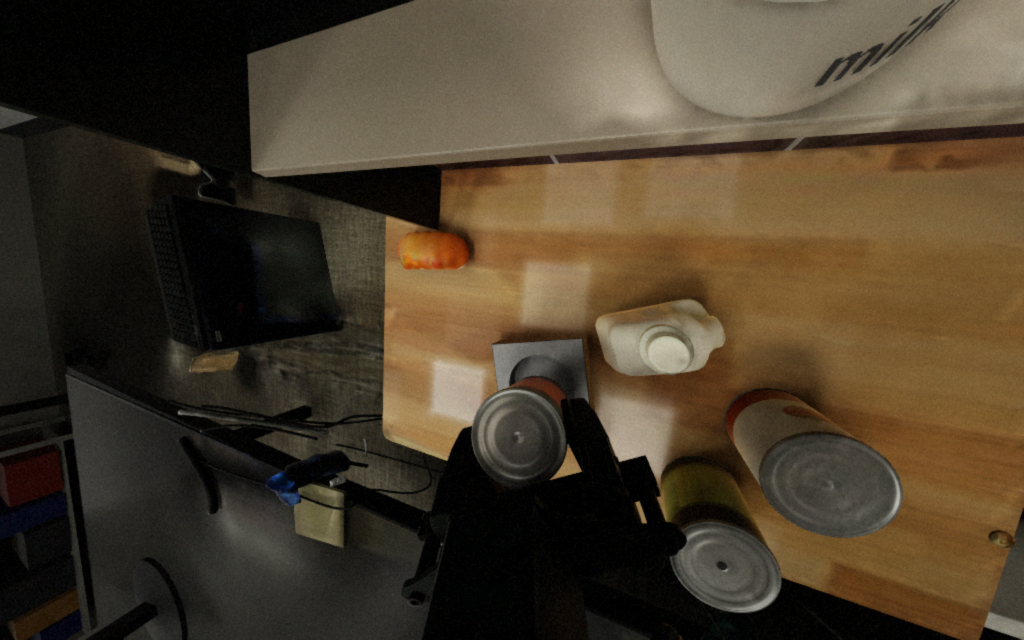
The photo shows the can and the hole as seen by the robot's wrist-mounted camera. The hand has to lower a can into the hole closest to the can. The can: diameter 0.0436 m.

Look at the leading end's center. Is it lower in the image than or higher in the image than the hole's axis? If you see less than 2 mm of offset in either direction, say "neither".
Lower
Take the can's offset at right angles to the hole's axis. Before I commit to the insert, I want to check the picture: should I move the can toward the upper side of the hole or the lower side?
Move it toward the upper side in the picture.
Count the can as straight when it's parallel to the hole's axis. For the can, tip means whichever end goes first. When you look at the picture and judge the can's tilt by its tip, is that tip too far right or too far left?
The tip is too far left.
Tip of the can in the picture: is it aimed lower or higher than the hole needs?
lower
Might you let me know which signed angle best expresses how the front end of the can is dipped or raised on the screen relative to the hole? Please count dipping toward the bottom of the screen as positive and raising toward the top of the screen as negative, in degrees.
+11°
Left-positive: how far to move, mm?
4.2 mm
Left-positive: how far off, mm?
-4.2 mm
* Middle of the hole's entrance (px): (540, 388)
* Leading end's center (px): (537, 410)
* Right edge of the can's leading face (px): (572, 414)
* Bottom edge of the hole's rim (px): (540, 420)
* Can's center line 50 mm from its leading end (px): (522, 431)
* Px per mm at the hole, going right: 1.4
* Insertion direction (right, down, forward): [0.38, -0.10, 0.92]
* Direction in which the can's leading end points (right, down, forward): [0.23, 0.09, 0.97]
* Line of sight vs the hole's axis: 25°
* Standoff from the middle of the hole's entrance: 19.9 mm
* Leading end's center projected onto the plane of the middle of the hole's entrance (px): (546, 399)
